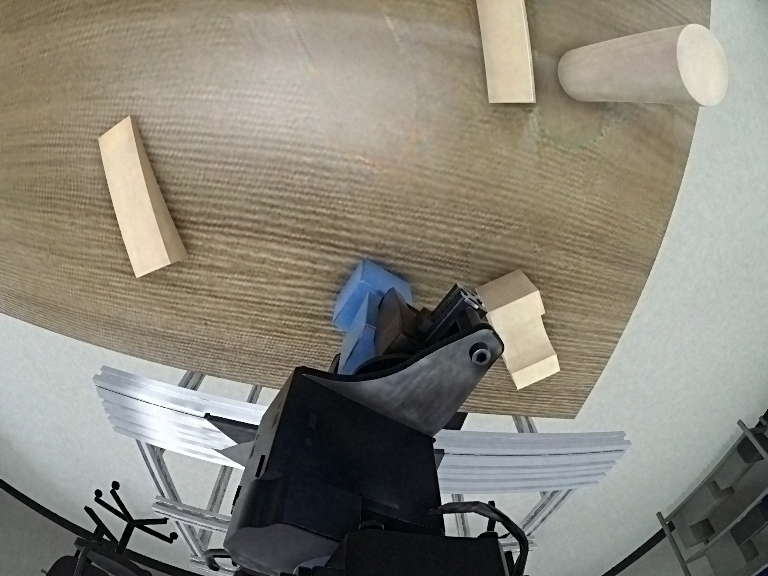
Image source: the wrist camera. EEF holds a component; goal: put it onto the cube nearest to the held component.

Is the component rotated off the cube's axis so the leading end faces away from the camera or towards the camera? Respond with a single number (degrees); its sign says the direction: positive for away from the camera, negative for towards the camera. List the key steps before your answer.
If it were straight, the component would be seen about 33° from end-on
It's seen about 31° from end-on
Its rear end leans 33 - 31 = 2° towards the camera, so its leading end points away from the camera
So: +2
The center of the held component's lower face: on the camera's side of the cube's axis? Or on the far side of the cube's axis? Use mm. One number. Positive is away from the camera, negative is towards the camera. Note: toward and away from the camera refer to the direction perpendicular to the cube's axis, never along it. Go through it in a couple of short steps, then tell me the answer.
Leading end at (382, 329), cube at (372, 317)
Gap along the axis ≈ 10.7 mm
Pushed straight on, it lands at (382, 317)
Its miss has a component of 0.3 px away from the camera
Scale that way ≈ 1.74 px/mm
Offset = 0.3 / 1.74 = 0.2 mm
So: +0.2
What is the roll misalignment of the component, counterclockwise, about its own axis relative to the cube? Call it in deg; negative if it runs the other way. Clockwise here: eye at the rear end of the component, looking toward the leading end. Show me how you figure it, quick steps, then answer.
Across its leading end, its midline runs from (354, 316) to (410, 340)
Matched to the cube, that would run from (356, 314) to (408, 343)
So it's rolled about 6° counterclockwise
So: +6
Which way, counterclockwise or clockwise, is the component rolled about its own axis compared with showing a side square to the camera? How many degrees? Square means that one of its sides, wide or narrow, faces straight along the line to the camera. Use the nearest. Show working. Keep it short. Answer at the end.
Across its leading end, its midline runs from (354, 316) to (410, 340)
Square to the camera, that would run from (351, 329) to (414, 329)
So it's rolled about 27° clockwise
So: clockwise, 27°
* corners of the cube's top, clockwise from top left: (361, 278), (414, 309), (382, 351), (330, 324)
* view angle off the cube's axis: 31°
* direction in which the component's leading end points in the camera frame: [0.00, -0.42, 0.91]
